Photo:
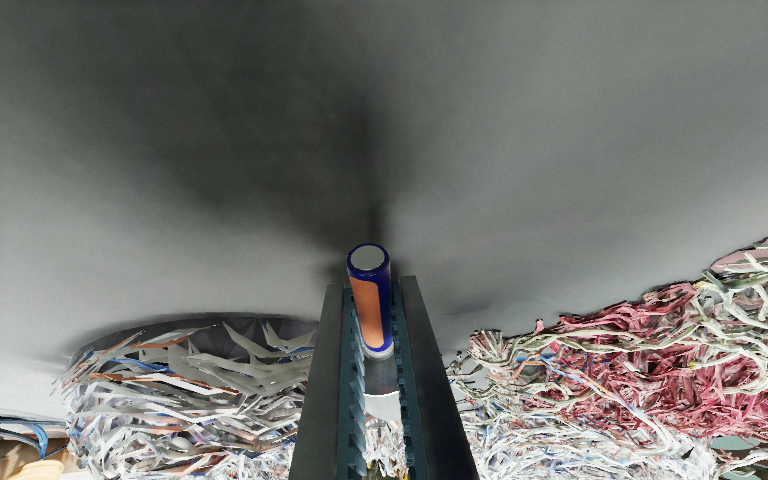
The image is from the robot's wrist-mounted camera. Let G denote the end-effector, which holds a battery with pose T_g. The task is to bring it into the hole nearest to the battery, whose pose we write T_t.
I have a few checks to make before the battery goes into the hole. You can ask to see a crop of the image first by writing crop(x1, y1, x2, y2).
crop(350, 250, 490, 390)
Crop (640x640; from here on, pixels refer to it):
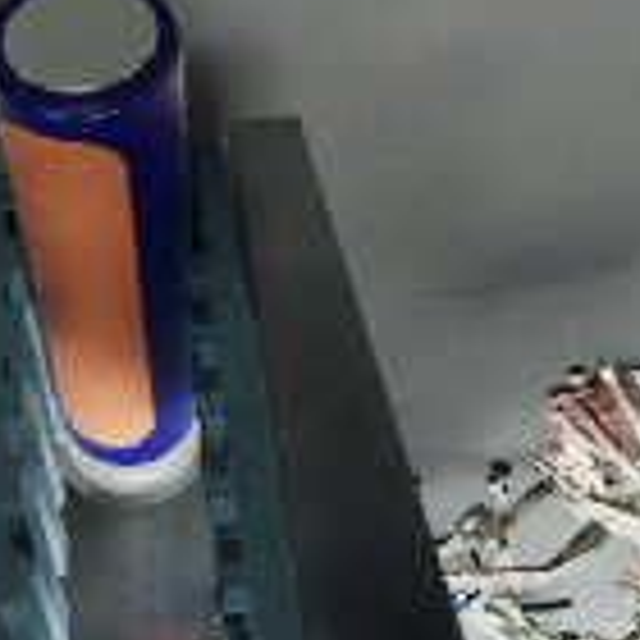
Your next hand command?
Tilt the battery's tail end 5° to the left, pivoting on its leading end. Move the battery 1.5 mm further from the camera. Then push it straight in.
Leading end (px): (134, 433)
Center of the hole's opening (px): (133, 416)
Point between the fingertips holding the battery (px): (115, 284)
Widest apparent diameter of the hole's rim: 178 px
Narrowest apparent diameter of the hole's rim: 166 px
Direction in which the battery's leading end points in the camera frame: [0.05, 0.74, 0.67]
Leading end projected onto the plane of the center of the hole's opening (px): (135, 436)
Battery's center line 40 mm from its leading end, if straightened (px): (27, 124)
